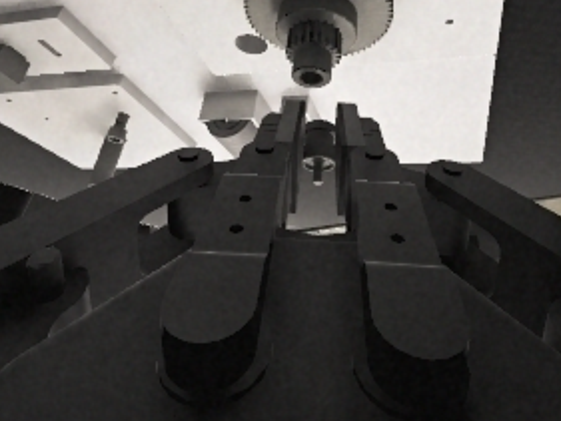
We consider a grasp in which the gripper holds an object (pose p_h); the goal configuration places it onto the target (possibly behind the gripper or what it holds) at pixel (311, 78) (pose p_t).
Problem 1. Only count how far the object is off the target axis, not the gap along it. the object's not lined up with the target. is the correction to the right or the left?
to the left

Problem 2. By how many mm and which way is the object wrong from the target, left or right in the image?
5 mm right

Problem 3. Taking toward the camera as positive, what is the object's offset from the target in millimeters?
-9 mm

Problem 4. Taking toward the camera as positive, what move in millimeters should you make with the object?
9 mm

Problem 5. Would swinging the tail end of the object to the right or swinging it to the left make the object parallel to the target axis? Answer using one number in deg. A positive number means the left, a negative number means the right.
+1

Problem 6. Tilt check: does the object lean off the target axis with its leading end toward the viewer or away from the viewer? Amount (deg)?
5 degrees away

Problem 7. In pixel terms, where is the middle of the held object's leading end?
(320, 128)

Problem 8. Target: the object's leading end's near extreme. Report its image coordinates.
(321, 119)

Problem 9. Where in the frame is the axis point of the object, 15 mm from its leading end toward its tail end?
(318, 165)

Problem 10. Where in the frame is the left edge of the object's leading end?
(302, 127)

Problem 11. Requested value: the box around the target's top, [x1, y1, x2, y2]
[291, 67, 331, 89]

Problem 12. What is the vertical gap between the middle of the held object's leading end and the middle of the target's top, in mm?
16

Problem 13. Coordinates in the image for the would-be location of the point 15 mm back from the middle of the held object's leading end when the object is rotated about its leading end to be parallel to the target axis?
(317, 166)

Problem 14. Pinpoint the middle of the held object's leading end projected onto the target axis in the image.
(307, 116)

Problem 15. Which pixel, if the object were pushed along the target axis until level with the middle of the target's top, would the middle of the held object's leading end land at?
(323, 92)
